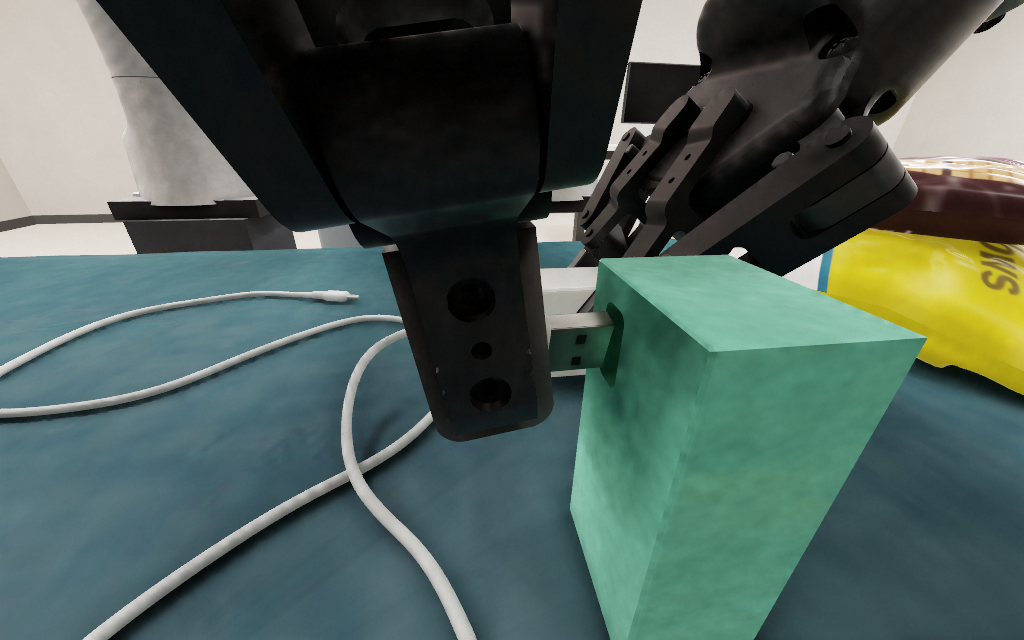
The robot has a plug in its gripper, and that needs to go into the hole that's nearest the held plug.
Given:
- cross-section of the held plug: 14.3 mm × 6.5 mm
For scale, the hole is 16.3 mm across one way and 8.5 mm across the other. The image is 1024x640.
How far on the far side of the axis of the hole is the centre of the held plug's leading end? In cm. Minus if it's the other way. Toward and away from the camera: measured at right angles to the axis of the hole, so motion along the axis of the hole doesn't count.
0.26

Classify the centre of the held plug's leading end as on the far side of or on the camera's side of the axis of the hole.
far side

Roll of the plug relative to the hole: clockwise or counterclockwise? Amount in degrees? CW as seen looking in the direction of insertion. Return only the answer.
15° clockwise

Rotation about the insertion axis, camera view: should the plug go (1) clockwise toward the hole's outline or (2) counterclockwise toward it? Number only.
2

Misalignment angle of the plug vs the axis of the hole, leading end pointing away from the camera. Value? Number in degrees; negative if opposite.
1

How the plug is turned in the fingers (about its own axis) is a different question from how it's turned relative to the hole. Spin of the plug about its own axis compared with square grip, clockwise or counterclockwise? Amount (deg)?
16° clockwise

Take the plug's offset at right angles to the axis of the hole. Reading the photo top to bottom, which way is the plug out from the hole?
Toward the top
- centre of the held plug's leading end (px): (603, 340)
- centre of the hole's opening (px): (610, 345)
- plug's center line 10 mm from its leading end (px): (555, 343)
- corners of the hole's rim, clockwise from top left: (607, 298), (625, 316), (613, 392), (598, 368)
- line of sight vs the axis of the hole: 68°
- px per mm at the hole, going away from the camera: 2.0
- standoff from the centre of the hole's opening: 0.03 cm
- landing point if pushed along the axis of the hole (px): (605, 340)
